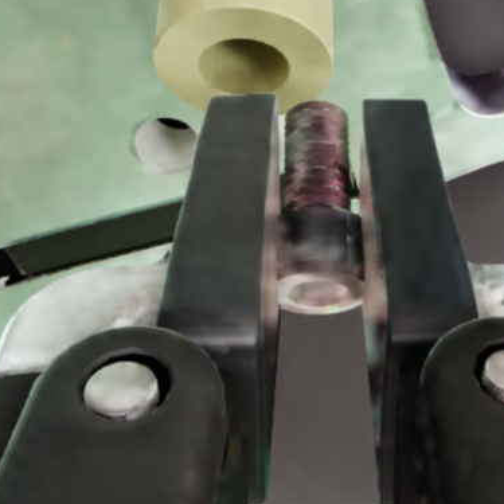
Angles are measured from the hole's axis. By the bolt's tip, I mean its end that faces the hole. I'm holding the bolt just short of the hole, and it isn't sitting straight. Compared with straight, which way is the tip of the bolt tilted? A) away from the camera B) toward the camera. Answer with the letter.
A

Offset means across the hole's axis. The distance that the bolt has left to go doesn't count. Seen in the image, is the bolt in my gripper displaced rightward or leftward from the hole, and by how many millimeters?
Rightward, 9.3 mm

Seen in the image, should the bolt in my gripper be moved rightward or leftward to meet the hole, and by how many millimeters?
Leftward, 9.3 mm
